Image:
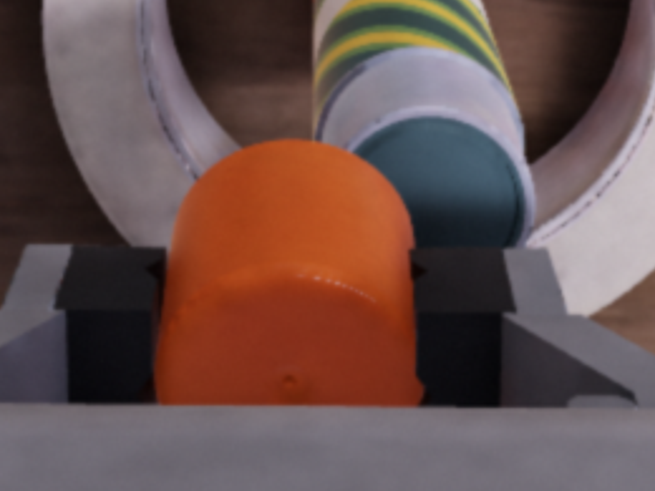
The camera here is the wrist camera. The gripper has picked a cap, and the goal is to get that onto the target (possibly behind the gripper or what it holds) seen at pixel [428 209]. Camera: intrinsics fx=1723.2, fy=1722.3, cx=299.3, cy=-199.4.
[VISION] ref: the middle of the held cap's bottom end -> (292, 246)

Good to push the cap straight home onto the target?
Not yet. Swing the cap's rear end 8° to the near side, pivoting on its leading end. Move the cap 15.5 mm right. Then push it straight on.
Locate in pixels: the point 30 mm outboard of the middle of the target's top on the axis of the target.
(449, 333)
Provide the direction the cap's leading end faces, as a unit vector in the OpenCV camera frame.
[0.01, -0.31, 0.95]
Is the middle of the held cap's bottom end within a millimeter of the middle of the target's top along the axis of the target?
No
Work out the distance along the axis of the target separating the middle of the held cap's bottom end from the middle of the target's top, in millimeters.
7.7 mm
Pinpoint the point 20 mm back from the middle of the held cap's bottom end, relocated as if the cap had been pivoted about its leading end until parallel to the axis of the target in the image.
(290, 332)
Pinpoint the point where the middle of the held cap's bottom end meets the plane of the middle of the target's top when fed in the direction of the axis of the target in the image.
(293, 217)
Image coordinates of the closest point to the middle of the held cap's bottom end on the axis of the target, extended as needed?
(433, 237)
